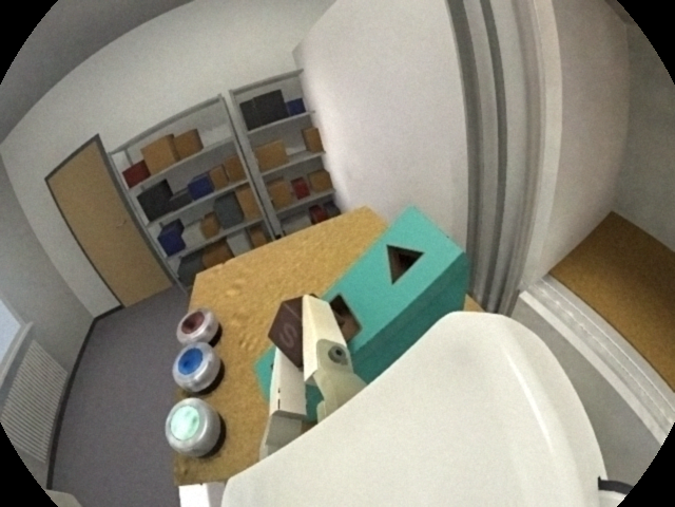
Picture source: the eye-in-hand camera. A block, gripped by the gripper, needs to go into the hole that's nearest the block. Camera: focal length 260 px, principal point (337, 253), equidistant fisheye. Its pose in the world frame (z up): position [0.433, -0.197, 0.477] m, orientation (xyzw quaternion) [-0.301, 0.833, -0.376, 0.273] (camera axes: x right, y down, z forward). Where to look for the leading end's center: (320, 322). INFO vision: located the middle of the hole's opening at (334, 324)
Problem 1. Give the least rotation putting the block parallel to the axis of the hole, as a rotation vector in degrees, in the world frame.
[17, 11, -8]
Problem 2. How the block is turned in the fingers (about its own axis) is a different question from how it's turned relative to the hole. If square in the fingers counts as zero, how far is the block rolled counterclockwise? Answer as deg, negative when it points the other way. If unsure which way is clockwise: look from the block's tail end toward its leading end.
7
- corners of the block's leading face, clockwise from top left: (313, 291), (347, 320), (327, 352), (297, 324)
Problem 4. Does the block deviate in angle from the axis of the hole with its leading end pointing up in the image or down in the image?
up
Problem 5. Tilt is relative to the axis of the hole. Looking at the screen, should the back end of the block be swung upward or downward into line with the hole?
upward
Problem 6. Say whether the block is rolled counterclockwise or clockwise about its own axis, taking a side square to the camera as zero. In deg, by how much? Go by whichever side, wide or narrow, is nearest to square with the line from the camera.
30 deg counterclockwise
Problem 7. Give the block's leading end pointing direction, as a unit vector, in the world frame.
[0.23, -0.79, -0.56]
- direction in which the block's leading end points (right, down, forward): [0.54, -0.05, 0.84]
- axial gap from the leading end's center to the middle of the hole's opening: 16.5 mm
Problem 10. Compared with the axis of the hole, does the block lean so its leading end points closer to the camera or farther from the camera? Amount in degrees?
7 deg farther
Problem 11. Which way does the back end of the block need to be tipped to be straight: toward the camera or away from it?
The back end needs to be tipped away from the camera.
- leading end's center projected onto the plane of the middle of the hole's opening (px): (334, 325)
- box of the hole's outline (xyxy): [311, 293, 361, 356]
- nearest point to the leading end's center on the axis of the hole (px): (319, 322)
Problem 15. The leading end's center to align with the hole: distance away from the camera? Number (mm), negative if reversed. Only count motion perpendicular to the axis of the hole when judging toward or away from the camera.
0.6
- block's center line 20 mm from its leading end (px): (301, 330)
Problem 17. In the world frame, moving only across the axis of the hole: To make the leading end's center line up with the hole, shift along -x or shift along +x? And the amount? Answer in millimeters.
0.7 mm +x
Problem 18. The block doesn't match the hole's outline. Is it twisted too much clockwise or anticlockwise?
anticlockwise
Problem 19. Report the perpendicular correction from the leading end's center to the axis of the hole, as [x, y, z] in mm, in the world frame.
[0.7, -0.1, 0.1]
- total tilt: 22 deg
